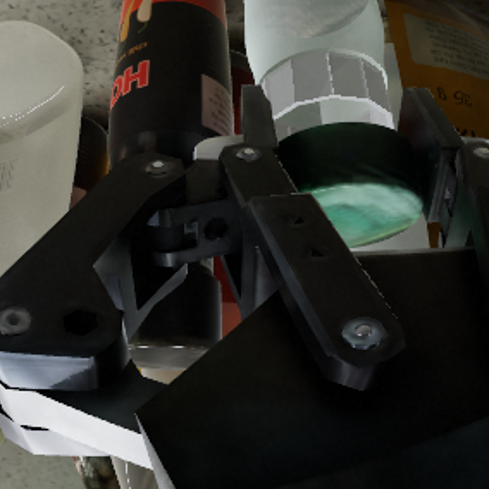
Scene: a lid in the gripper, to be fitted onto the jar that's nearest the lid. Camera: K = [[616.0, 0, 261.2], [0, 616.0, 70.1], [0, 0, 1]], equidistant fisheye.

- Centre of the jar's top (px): (327, 136)
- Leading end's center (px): (339, 163)
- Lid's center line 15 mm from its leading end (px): (344, 213)
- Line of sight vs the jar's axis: 57.0°
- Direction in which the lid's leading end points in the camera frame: [-0.03, -0.78, 0.62]
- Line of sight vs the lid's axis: 60.7°
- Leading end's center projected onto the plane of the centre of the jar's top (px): (336, 148)
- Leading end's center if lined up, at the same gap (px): (329, 151)
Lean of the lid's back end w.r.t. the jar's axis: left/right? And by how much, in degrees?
Left, 1.4°
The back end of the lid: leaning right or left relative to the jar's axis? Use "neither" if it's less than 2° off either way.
neither
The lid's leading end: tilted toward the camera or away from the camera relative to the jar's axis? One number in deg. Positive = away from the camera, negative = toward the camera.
-1.1
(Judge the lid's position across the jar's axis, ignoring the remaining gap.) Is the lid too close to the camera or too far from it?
Too far
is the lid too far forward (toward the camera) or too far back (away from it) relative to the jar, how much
too far back, 6.5 mm
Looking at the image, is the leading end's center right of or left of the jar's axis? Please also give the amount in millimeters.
Right, 2.0 mm
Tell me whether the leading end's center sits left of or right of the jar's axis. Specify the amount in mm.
Right, 2.0 mm
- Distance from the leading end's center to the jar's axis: 6.8 mm
